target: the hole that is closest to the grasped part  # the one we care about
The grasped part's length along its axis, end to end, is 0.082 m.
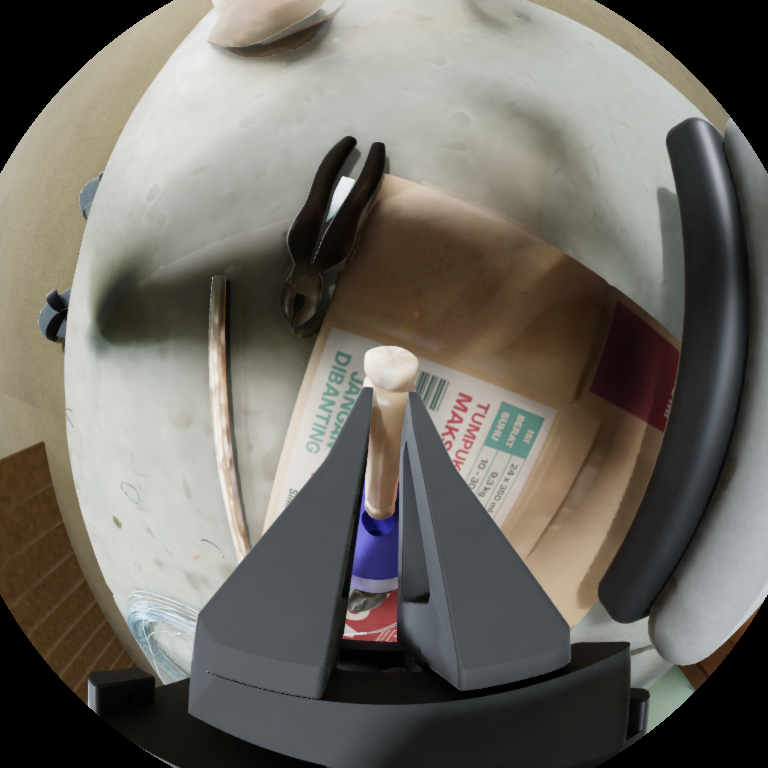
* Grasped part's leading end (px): (379, 507)
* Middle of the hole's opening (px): (377, 520)
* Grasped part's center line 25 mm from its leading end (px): (382, 476)
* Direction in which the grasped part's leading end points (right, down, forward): [-0.05, 0.82, 0.57]
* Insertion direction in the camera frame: [-0.04, 0.72, 0.69]
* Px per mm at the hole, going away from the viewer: 1.9
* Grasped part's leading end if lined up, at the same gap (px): (378, 516)
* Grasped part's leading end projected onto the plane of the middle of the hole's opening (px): (379, 511)
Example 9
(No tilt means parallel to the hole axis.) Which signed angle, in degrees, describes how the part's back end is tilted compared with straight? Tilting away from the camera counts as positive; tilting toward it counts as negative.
+9.1°
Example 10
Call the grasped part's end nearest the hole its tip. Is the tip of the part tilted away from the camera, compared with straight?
No
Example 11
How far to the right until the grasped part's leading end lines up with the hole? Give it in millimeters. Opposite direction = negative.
-0.4
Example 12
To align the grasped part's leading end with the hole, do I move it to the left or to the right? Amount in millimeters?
Left, 0.4 mm
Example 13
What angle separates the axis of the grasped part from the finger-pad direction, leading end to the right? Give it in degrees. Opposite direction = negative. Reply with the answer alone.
2.1
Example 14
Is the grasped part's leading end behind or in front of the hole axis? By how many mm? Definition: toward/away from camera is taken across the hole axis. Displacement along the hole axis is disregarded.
Behind, 5.1 mm
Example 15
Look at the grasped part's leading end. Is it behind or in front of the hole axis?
Behind
